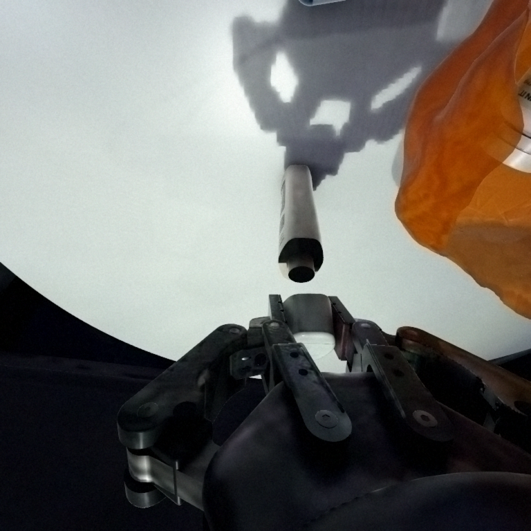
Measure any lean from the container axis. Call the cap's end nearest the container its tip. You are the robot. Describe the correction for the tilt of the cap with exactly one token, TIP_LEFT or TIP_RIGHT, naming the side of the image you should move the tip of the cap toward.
TIP_RIGHT
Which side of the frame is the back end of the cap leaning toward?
Right
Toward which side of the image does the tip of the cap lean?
Left
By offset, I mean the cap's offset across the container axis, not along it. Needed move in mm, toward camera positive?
-2.6 mm
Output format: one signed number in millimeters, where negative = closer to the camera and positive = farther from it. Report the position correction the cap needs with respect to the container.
2.6
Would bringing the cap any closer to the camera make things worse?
Yes
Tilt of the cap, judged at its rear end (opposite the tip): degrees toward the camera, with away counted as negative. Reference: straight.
-5.8°
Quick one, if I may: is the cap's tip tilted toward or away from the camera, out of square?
Toward
